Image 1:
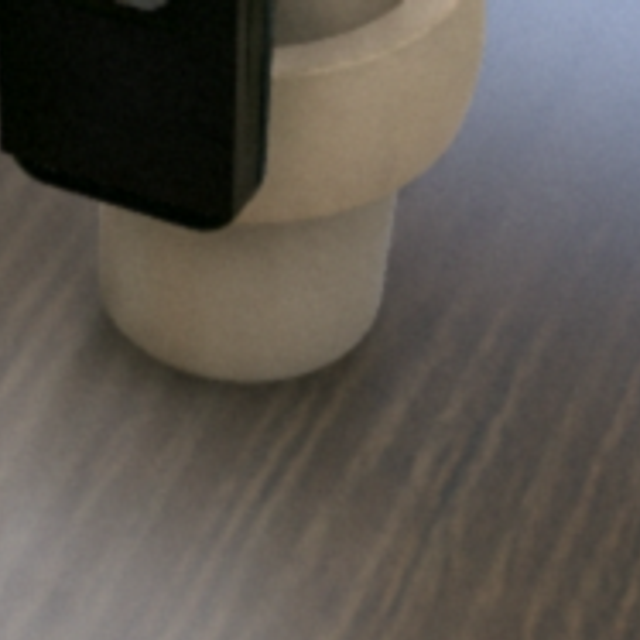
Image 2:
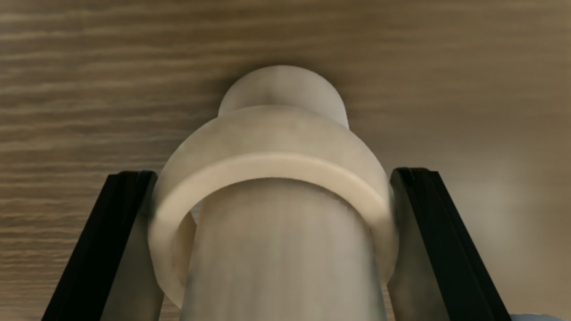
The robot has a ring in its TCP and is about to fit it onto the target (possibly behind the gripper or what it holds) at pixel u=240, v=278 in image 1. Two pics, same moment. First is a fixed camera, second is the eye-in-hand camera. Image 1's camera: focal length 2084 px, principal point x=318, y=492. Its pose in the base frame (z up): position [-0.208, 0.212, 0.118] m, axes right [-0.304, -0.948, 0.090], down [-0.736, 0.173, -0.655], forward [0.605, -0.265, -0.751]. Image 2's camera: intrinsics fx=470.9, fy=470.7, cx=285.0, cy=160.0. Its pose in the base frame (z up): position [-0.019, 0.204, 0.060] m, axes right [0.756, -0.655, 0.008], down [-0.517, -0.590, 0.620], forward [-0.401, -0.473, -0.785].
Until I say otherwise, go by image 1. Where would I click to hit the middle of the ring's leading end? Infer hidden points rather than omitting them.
x=253, y=93
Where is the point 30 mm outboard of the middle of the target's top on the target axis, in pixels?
x=261, y=42
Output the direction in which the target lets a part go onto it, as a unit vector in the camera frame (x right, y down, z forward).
[-0.09, 0.65, 0.75]
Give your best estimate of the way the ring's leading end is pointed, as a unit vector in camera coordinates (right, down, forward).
[0.00, 0.69, 0.72]
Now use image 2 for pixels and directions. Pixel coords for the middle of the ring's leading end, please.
x=273, y=200
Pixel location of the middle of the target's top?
x=282, y=123
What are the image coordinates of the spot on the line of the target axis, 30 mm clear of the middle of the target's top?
x=282, y=216
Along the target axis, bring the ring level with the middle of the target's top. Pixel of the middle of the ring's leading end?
x=275, y=124
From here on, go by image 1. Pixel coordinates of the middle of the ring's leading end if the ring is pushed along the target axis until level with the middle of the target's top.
x=236, y=289
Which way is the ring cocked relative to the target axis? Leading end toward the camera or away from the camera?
Toward
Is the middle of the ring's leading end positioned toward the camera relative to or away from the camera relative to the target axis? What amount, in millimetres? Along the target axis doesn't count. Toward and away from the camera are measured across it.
Toward, 1.7 mm
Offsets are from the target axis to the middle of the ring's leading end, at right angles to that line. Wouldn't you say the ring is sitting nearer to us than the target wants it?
Yes
